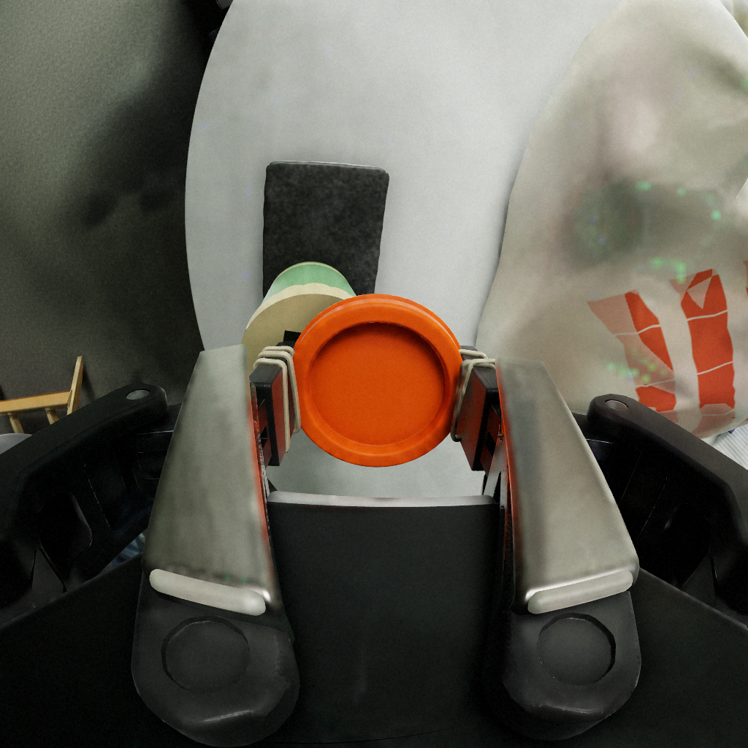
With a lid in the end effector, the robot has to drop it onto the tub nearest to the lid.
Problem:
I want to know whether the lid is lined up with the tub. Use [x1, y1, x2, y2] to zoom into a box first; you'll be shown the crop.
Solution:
[200, 220, 600, 620]
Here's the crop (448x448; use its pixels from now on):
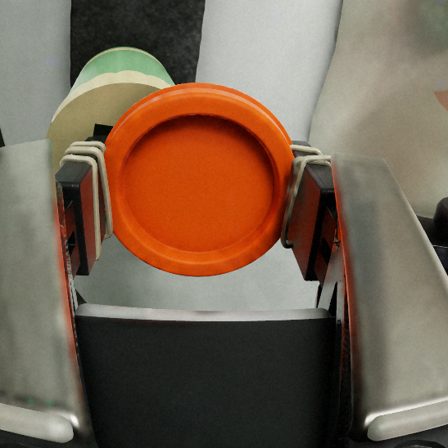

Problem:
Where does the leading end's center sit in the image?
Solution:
(198, 182)

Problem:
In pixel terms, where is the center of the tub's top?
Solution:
(125, 161)

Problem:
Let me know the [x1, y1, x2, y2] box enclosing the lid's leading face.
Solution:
[100, 82, 297, 266]

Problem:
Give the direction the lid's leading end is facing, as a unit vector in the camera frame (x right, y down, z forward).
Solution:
[0.01, -0.36, 0.93]

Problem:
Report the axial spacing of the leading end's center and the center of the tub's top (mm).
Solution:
12.2 mm

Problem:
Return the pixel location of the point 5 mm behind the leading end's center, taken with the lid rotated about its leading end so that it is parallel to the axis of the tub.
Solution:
(201, 194)

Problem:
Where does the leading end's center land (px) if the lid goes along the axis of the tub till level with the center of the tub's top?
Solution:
(191, 158)

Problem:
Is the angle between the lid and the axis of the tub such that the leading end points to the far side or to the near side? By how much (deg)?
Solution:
Far side, 14 degrees

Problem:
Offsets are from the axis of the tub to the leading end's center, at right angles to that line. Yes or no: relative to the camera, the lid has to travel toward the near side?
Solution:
Yes

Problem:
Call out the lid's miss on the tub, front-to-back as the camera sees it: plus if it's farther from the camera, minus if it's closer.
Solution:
+2.3 mm

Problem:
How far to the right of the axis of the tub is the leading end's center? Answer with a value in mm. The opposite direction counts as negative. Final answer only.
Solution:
18.2

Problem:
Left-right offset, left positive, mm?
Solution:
-18.2 mm
